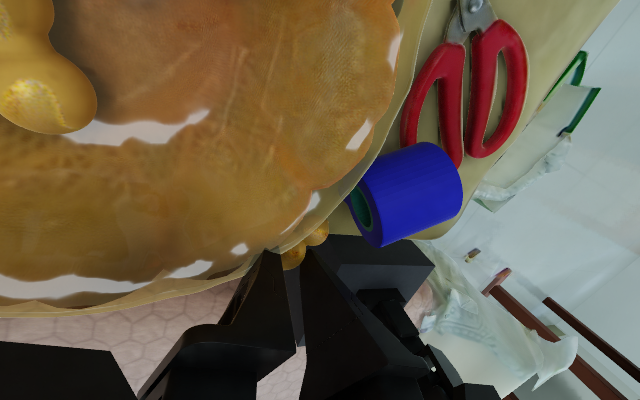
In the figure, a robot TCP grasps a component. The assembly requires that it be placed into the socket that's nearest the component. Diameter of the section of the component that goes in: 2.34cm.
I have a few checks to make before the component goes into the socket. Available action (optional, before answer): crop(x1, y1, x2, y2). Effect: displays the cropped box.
crop(300, 170, 400, 270)
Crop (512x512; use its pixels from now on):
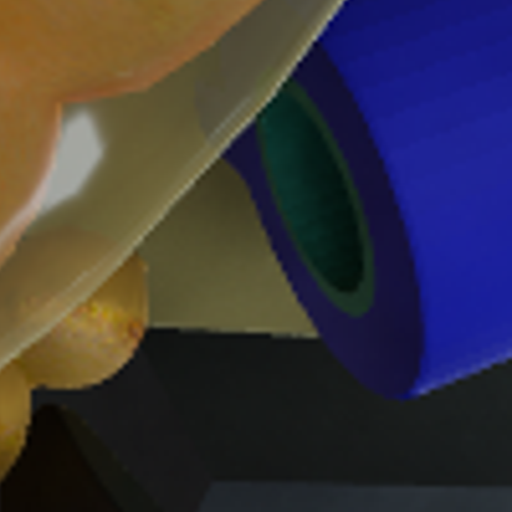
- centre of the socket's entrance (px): (310, 192)
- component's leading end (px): (141, 259)
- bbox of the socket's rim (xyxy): [263, 91, 362, 293]
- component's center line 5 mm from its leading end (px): (106, 282)
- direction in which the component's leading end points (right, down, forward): [0.84, -0.52, 0.11]
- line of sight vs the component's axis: 85 deg
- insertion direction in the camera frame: [0.93, -0.33, 0.16]
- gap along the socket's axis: 21.3 mm
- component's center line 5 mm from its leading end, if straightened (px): (102, 274)
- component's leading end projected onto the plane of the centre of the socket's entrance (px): (304, 199)

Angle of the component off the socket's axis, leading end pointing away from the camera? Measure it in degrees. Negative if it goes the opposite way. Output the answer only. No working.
-4

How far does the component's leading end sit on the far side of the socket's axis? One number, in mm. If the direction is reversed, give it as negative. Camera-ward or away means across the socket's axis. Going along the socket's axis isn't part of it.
3.3

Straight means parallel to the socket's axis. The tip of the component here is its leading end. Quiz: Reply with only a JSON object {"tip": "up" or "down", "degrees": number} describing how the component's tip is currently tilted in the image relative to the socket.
{"tip": "up", "degrees": 12}
